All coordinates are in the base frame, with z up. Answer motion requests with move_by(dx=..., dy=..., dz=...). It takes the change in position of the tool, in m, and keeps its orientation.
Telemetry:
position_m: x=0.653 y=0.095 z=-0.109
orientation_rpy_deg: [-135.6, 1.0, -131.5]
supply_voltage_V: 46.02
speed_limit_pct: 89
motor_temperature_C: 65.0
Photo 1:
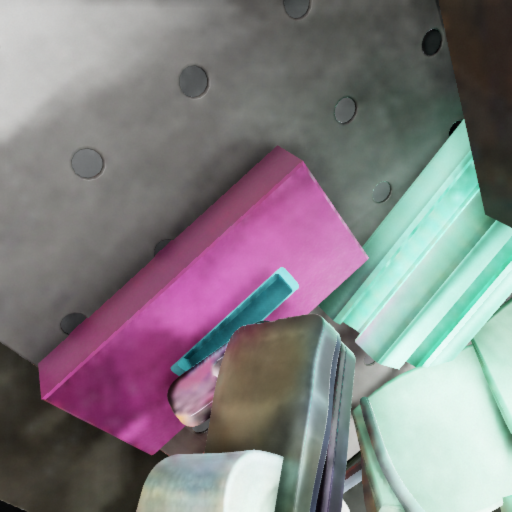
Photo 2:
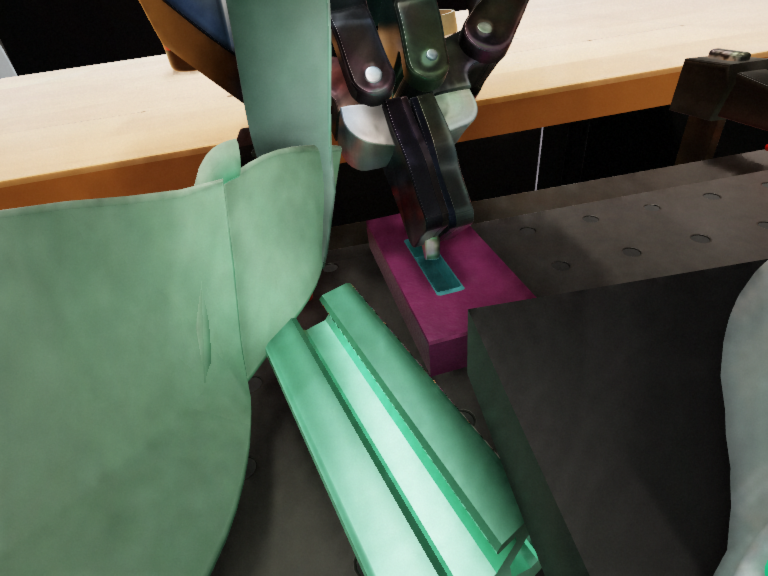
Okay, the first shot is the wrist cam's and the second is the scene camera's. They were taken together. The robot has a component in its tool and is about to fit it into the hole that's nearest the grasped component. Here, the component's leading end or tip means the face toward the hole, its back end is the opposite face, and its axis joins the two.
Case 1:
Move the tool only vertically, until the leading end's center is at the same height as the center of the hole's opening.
move_by(dx=0.000, dy=0.000, dz=-0.004)
